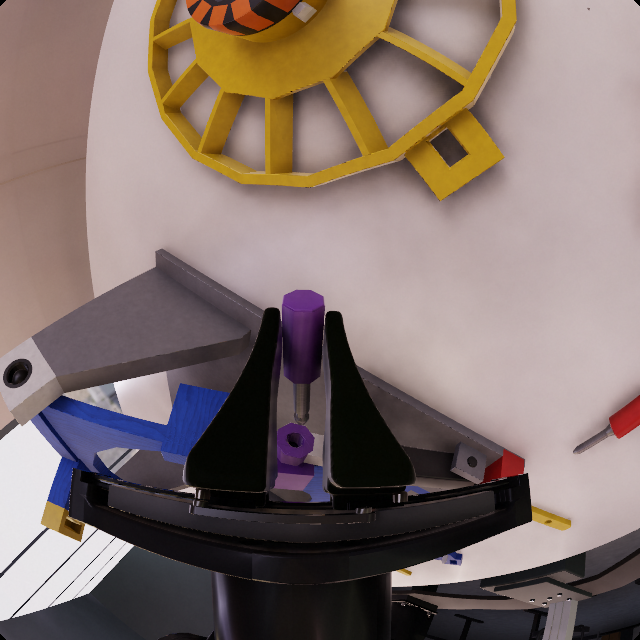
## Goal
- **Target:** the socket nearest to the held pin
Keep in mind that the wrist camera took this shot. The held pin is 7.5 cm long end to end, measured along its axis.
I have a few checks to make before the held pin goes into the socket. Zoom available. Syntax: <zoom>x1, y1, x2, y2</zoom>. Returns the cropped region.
<zoom>260, 380, 360, 480</zoom>
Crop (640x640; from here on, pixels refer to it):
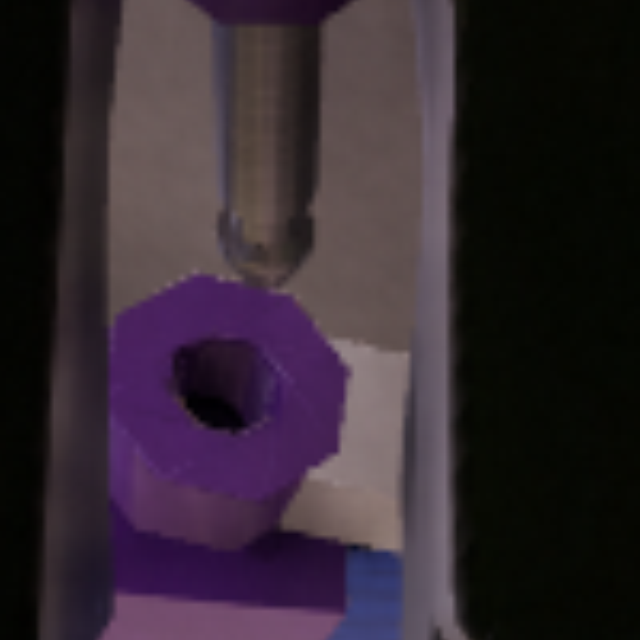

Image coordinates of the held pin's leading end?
[265, 272]

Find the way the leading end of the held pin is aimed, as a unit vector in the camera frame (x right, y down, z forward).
[-0.05, 0.83, 0.56]

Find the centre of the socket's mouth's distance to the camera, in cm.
18.0 cm

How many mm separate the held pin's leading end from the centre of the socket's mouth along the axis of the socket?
17.0 mm

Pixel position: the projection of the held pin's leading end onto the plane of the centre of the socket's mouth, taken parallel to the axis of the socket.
[225, 368]

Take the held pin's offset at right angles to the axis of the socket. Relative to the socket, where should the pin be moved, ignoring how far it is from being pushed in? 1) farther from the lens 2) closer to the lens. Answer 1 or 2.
2

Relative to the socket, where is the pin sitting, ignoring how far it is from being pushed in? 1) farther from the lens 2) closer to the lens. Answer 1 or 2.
1

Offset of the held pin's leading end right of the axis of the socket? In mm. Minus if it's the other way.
-0.8

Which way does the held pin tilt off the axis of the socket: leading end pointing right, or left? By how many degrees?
13 degrees right

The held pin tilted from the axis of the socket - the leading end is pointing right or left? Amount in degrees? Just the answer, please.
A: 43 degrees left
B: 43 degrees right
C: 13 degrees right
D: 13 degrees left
C
